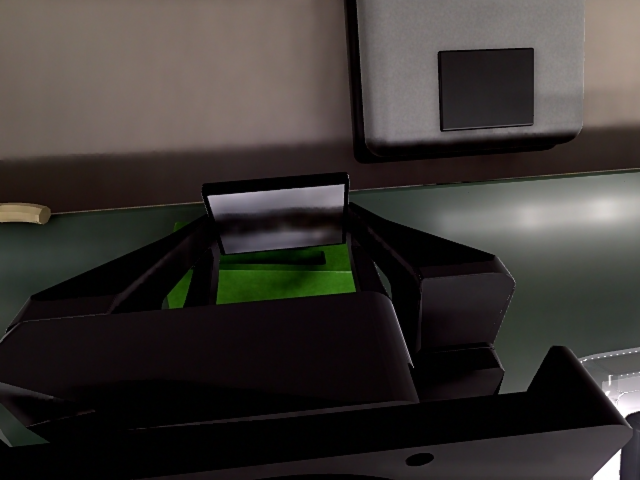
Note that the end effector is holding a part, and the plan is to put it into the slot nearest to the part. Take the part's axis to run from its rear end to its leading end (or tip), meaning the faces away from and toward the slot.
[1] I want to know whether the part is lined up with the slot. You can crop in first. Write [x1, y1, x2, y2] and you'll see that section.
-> [130, 50, 460, 380]
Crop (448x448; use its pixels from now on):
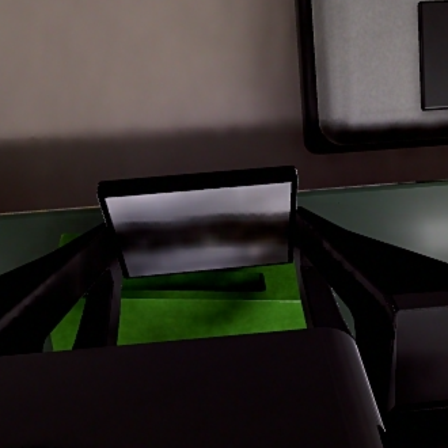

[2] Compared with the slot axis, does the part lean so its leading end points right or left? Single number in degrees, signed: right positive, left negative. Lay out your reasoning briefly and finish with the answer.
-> Leading end at (209, 265)
30 mm back along its center line: (199, 189)
If it were straight, that would be at (217, 181)
The difference has a component of 17.2 px left
At about 3.84 px/mm, that's 17.2 / 3.84 = 4.5 mm
Its rear end leans asin(4.5 / 30) = 9° that way, so its leading end points right
Answer: 9

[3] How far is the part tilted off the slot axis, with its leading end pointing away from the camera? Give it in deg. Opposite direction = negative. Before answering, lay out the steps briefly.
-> If it were straight, the part would be seen about 48° from end-on
It's seen about 42° from end-on
Its rear end leans 48 - 42 = 6° closer to the camera, so its leading end points farther from the camera
Answer: 6

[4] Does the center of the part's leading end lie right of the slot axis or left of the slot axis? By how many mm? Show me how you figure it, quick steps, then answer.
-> Leading end at (209, 265), slot at (177, 280)
Gap along the axis ≈ 5.0 mm
Pushed straight in, it lands at (208, 277)
Its miss has a component of 30.3 px right
Scale that way ≈ 3.29 px/mm
Offset = 30.3 / 3.29 = 9.2 mm
Answer: Right, 9.2 mm

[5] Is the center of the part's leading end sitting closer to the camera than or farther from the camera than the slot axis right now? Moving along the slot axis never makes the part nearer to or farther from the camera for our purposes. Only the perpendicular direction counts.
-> Farther
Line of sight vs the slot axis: 46°
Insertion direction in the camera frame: [-0.13, 0.75, 0.65]
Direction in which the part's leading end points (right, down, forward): [0.02, 0.67, 0.74]
